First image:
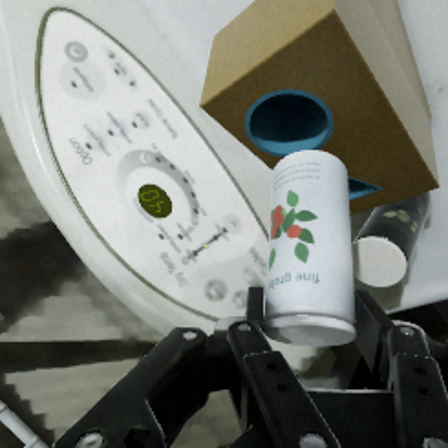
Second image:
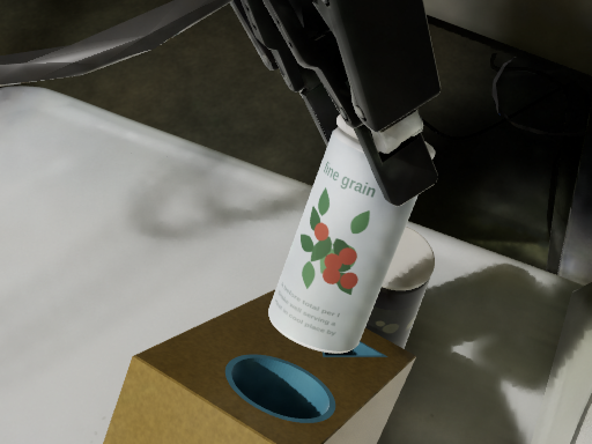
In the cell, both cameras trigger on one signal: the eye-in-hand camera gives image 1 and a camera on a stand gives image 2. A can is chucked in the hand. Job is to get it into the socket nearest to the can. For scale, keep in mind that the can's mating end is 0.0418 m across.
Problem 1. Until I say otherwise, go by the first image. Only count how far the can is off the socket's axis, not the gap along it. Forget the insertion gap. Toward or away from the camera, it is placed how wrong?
Too far away from the camera
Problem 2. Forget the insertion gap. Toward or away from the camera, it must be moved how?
Toward the camera
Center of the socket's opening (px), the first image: [288, 127]
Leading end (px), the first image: [309, 174]
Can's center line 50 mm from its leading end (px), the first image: [307, 254]
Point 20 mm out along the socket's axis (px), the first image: [286, 155]
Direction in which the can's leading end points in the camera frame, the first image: [0.08, -0.91, 0.41]
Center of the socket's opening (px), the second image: [280, 386]
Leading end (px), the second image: [311, 329]
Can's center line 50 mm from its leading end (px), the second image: [353, 226]
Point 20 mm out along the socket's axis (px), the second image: [297, 346]
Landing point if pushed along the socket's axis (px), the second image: [295, 371]
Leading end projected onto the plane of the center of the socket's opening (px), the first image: [310, 145]
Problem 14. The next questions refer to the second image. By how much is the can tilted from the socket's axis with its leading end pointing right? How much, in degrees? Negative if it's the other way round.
0
